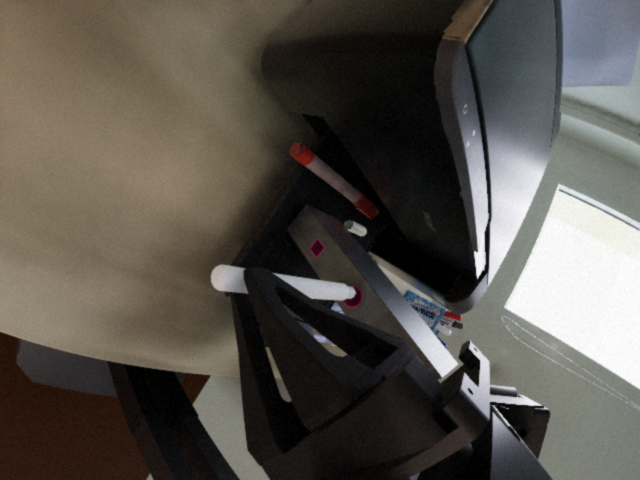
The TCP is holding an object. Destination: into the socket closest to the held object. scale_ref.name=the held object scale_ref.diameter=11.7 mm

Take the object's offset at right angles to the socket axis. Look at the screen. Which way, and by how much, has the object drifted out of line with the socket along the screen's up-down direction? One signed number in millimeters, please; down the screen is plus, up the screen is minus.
-3 mm
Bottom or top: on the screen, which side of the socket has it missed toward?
top
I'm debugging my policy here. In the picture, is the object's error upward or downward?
Upward
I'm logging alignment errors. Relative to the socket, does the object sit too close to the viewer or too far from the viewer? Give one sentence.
It sits too close to the viewer.
